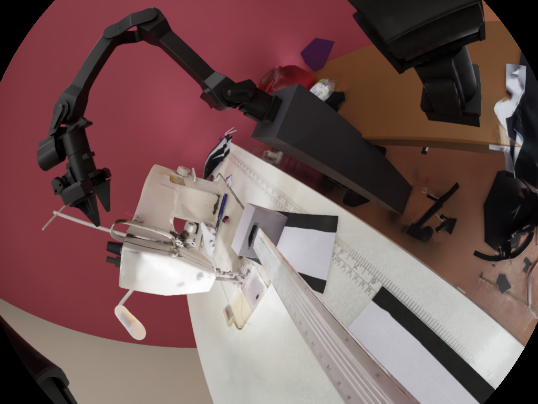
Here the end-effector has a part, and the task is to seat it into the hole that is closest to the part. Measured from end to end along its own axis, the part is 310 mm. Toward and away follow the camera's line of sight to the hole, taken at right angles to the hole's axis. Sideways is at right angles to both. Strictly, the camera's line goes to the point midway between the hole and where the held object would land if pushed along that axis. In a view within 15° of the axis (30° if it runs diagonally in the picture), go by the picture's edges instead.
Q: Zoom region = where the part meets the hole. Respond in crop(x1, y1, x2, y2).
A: crop(220, 200, 320, 300)
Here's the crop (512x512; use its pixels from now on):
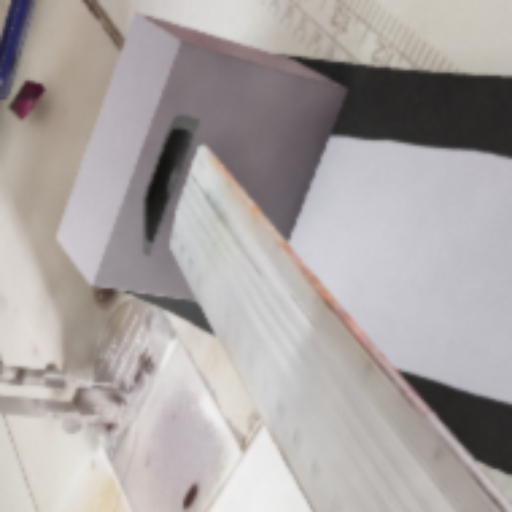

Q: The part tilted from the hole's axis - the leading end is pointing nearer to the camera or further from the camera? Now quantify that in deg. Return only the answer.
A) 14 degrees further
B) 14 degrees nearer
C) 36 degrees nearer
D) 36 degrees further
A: A

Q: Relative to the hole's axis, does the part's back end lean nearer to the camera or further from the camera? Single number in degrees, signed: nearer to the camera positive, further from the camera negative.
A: +14

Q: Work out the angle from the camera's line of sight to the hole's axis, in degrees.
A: 34 degrees

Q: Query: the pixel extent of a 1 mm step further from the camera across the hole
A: 3.1

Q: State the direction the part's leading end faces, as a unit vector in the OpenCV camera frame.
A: [-0.25, -0.14, 0.96]

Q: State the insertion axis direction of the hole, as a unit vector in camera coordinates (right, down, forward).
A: [-0.47, -0.24, 0.85]

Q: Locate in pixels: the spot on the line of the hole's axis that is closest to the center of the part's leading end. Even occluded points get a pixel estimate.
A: (179, 203)

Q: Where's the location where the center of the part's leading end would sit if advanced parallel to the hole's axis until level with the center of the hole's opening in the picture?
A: (166, 178)
